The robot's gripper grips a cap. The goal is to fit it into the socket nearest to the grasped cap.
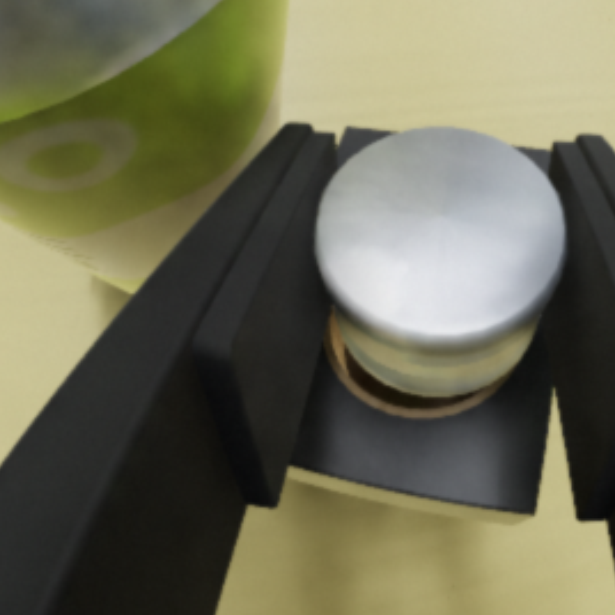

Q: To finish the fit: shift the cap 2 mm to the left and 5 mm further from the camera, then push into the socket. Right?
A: Not yet. Tilt the cap's rear end 3.3° to the left, pivoting on its leading end. Then make that move, and slide it straight in.
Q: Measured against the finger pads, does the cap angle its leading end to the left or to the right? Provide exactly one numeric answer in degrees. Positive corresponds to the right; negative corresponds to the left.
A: 0.1
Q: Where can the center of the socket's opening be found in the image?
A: (424, 318)
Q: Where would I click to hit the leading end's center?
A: (437, 302)
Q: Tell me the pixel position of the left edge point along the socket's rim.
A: (330, 327)
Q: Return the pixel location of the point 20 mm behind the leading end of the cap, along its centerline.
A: (441, 228)
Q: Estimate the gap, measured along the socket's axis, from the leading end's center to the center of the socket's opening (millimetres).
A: 16 mm
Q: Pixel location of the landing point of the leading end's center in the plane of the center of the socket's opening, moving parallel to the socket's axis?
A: (440, 341)
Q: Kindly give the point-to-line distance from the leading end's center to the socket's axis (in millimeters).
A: 5 mm
